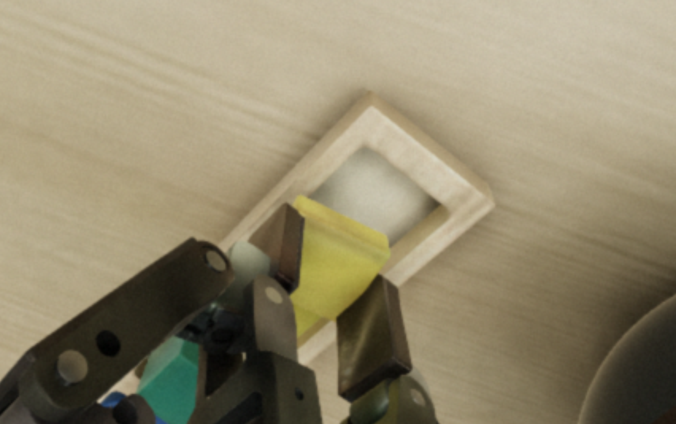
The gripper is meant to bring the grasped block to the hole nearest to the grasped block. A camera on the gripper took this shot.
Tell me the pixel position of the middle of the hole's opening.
(368, 217)
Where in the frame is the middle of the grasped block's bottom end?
(319, 250)
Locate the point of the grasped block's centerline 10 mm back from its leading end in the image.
(320, 269)
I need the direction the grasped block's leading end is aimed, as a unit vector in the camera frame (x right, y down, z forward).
[0.08, -0.38, 0.92]
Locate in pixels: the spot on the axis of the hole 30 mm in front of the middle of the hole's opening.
(371, 274)
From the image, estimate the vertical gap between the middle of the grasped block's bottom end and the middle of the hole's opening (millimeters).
10 mm
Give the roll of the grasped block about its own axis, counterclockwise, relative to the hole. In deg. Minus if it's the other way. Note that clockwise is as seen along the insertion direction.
+12
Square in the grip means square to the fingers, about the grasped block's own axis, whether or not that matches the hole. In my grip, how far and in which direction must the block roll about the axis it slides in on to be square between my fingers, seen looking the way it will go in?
13° clockwise
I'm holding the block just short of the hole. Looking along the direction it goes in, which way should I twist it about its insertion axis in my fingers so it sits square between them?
Clockwise
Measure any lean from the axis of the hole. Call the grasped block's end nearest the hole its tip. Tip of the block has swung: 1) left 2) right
1
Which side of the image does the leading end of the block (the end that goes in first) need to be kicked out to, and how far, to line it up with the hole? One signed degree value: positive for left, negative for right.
-3°
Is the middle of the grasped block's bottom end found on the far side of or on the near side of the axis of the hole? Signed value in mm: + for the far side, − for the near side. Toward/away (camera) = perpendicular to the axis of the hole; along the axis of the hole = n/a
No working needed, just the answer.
+7
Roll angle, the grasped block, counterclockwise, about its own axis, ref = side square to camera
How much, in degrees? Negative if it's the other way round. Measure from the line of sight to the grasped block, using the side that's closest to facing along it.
-29
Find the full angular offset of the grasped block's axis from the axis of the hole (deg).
3°
